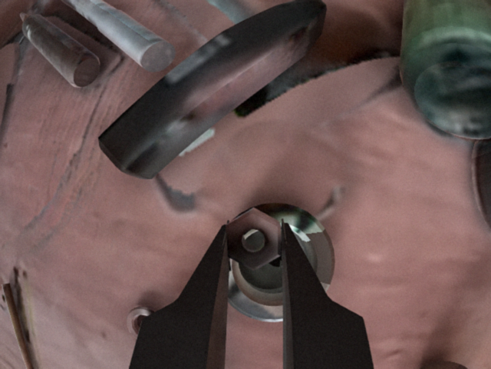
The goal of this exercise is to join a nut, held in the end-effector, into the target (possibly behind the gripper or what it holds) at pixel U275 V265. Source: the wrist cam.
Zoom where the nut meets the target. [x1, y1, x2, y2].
[130, 90, 360, 320]
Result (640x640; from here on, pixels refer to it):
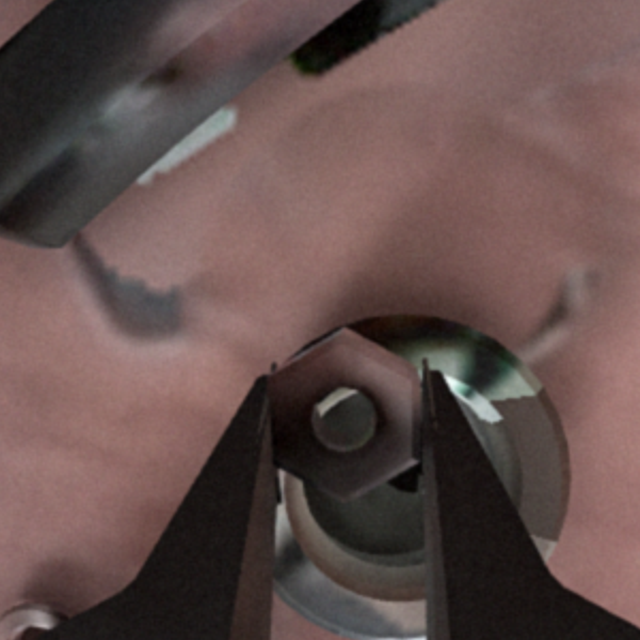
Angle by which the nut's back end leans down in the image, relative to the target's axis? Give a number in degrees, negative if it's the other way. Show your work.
Leading end at (346,403)
10 mm back along its center line: (343,421)
If it were straight, that would be at (343,408)
The difference has a component of 13.1 px down in the image
At about 11.11 px/mm, that's 13.1 / 11.11 = 1.2 mm
Its back end leans asin(1.2 / 10) = 7° that way, so its leading end points up in the image
So: 7
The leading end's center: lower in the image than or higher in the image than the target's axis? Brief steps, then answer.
Leading end at (346,403), target at (404,488)
Gap along the axis ≈ 2.6 mm
Pushed straight in, it lands at (347,402)
Its miss has a component of 86.8 px up in the image
Scale that way ≈ 9.22 px/mm
Offset = 86.8 / 9.22 = 9.4 mm
So: Higher
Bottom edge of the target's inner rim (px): (403,599)
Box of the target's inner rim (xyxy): [287, 371, 520, 598]
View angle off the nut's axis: 10°
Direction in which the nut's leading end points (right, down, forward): [0.06, 0.03, 1.00]
